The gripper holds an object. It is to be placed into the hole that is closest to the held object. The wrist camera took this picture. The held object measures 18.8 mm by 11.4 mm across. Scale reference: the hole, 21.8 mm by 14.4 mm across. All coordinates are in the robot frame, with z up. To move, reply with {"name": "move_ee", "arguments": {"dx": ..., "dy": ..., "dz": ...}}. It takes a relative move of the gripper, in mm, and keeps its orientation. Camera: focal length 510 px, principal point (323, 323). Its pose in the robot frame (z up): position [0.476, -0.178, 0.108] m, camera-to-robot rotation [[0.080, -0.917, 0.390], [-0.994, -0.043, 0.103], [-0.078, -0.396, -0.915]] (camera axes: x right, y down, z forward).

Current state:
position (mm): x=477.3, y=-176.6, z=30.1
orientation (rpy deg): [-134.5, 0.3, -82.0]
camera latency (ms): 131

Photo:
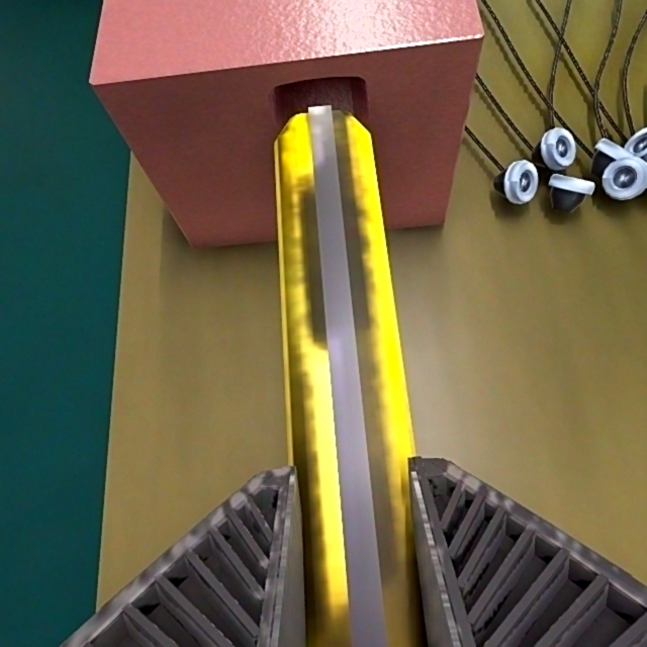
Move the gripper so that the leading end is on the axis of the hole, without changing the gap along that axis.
{"name": "move_ee", "arguments": {"dx": 0.0, "dy": 0.1, "dz": -4.7}}
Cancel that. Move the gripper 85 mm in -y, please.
{"name": "move_ee", "arguments": {"dx": 0.0, "dy": -85.0, "dz": 0.0}}
